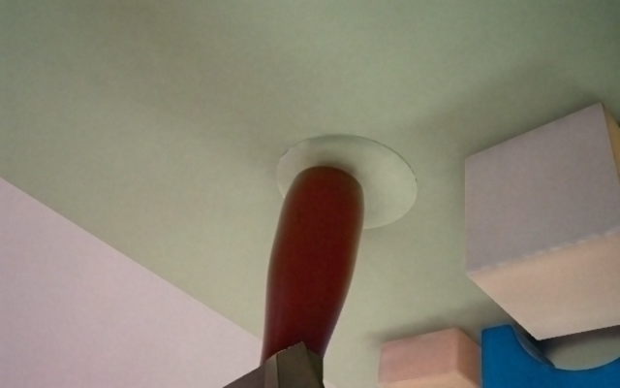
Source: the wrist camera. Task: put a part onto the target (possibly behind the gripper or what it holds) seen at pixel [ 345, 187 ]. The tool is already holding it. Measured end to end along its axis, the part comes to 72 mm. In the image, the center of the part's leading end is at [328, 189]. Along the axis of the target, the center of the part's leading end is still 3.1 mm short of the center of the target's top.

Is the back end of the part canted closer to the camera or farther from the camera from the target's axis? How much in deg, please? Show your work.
Leading end at [328, 189]
30 mm back along its center line: [304, 299]
If it were straight, that would be at [306, 301]
The difference has a component of 1.9 px closer to the camera
At about 2.42 px/mm, that's 1.9 / 2.42 = 0.8 mm
Its back end leans asin(0.8 / 30) = 2° that way, so its leading end points farther from the camera
Final answer: 2° closer
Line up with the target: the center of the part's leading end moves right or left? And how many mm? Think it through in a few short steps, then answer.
Leading end at [328, 189], target at [345, 187]
Gap along the axis ≈ 3.1 mm
Pushed straight on, it lands at [330, 179]
Its miss has a component of 16.2 px left
Scale that way ≈ 4.19 px/mm
Offset = 16.2 / 4.19 = 3.9 mm
Final answer: 3.9 mm right
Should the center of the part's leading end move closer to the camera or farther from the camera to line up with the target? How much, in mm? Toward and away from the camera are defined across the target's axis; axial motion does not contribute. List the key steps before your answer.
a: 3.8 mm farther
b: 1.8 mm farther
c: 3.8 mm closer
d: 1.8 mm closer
Leading end at [328, 189], target at [345, 187]
Gap along the axis ≈ 3.1 mm
Pushed straight on, it lands at [330, 179]
Its miss has a component of 4.8 px closer to the camera
Scale that way ≈ 2.72 px/mm
Offset = 4.8 / 2.72 = 1.8 mm
Final answer: b
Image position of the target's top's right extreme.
[415, 200]
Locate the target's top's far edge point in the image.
[337, 228]
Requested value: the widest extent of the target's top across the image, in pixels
142
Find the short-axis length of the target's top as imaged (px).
92
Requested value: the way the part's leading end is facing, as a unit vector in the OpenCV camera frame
[0.18, -0.74, 0.65]
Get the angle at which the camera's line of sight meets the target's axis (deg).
50
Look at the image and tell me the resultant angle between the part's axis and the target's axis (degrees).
2
